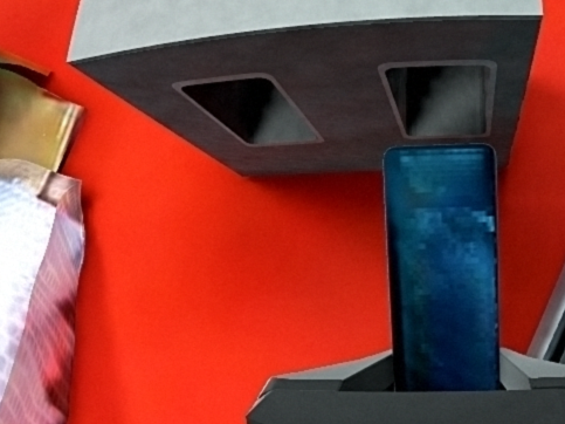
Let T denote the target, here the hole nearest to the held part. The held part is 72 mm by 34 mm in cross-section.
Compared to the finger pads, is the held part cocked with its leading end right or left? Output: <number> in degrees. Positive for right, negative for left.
0
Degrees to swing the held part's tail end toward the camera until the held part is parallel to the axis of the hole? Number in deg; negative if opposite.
15
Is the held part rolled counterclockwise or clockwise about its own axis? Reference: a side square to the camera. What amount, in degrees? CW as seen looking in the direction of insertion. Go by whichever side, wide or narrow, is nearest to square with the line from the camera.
Counterclockwise, 2 degrees
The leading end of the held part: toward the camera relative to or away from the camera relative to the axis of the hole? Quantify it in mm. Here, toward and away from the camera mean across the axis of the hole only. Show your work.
Leading end at (442, 147), hole at (442, 105)
Gap along the axis ≈ 20.6 mm
Pushed straight in, it lands at (442, 93)
Its miss has a component of 12.4 px toward the camera
Scale that way ≈ 0.98 px/mm
Offset = 12.4 / 0.98 = 12.7 mm
So: Toward, 12.7 mm
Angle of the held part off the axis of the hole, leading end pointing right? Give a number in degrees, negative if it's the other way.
-1
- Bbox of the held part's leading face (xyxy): [384, 142, 493, 151]
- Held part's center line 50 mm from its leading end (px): (447, 286)
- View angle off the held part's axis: 88 degrees
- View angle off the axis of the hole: 69 degrees
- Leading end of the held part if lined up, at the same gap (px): (442, 157)
